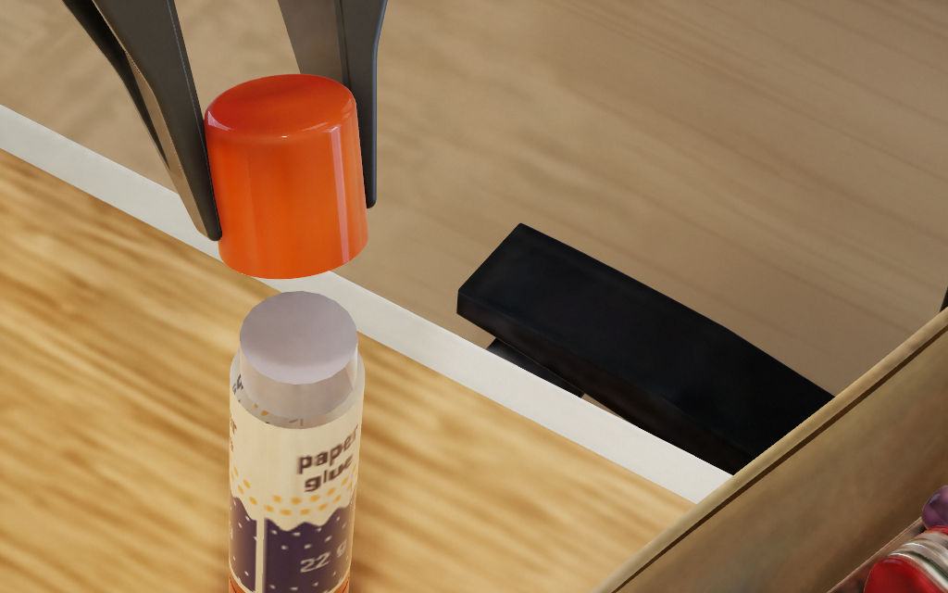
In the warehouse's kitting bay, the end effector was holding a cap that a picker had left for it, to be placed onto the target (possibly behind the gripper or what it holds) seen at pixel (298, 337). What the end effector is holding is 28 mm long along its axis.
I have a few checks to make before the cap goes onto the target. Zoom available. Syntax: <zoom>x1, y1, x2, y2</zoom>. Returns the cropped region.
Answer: <zoom>140, 0, 590, 450</zoom>
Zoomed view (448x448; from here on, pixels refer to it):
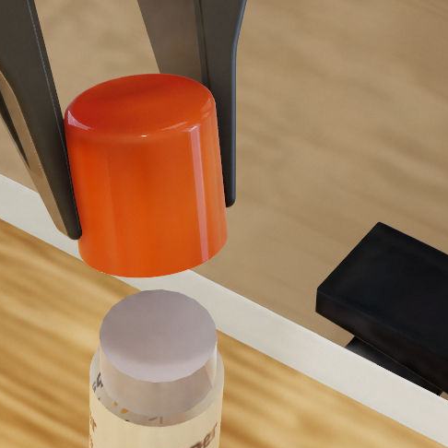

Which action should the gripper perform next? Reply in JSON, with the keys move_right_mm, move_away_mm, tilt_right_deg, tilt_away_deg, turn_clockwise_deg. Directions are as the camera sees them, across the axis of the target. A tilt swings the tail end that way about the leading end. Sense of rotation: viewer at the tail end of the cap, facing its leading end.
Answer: {"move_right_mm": 0.9, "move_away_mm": -1.9, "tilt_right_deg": 7, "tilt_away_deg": -22, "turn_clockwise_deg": 0}

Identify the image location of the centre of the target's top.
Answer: (158, 335)

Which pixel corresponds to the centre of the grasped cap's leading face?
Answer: (153, 242)

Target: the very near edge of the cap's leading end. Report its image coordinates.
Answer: (149, 278)

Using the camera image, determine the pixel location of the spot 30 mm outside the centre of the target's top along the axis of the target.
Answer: (158, 231)

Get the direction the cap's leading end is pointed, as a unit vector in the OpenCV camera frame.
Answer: [0.08, 0.87, 0.49]

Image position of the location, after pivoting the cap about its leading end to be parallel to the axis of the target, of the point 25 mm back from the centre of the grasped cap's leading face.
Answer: (153, 148)

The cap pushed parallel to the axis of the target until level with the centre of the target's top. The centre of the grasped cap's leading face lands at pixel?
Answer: (153, 327)
